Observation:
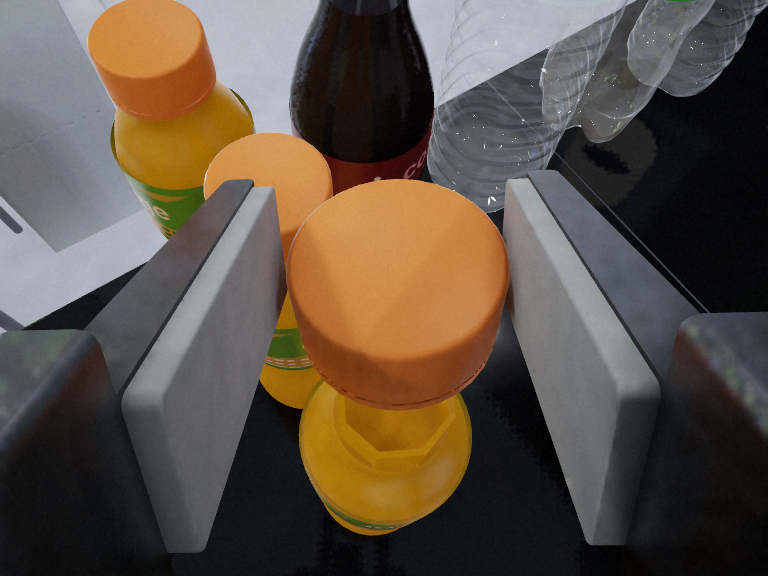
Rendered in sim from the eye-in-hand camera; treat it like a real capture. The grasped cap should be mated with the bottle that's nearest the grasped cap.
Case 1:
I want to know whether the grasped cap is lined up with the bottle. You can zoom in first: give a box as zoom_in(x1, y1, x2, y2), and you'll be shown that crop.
zoom_in(210, 150, 580, 520)
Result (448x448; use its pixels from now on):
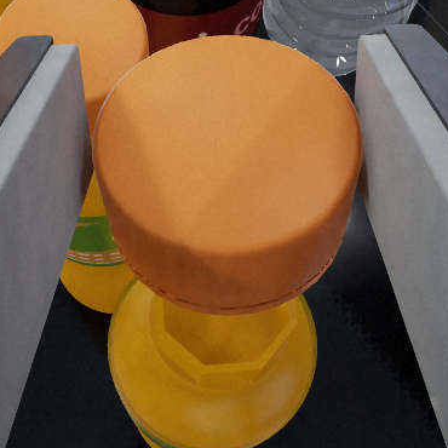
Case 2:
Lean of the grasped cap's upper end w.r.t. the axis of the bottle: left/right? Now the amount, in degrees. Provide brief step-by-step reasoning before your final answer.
Leading end at (228, 204)
10 mm back along its center line: (227, 165)
If it were straight, that would be at (234, 175)
The difference has a component of 8.8 px left
At about 7.97 px/mm, that's 8.8 / 7.97 = 1.1 mm
Its upper end leans asin(1.1 / 10) = 6° that way, so its leading end points right
=> left, 6°
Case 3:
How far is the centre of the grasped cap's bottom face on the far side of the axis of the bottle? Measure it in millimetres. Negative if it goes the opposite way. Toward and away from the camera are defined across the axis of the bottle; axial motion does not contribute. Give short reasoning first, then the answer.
Leading end at (228, 204), bottle at (224, 300)
Gap along the axis ≈ 35.2 mm
Pushed straight on, it lands at (213, 274)
Its miss has a component of 22.2 px farther from the camera
Scale that way ≈ 5.38 px/mm
Offset = 22.2 / 5.38 = 4.1 mm
=> 4.1
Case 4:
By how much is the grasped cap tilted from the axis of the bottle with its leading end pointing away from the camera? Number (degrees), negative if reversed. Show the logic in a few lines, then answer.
If it were straight, the grasped cap would be seen about 22° from end-on
It's seen about 29° from end-on
Its upper end leans 29 - 22 = 7° farther from the camera, so its leading end points closer to the camera
=> -7
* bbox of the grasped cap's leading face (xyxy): [111, 110, 346, 316]
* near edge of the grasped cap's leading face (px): (198, 314)
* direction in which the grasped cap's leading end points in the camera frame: [0.03, 0.53, 0.85]
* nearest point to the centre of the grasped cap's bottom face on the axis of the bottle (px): (243, 237)
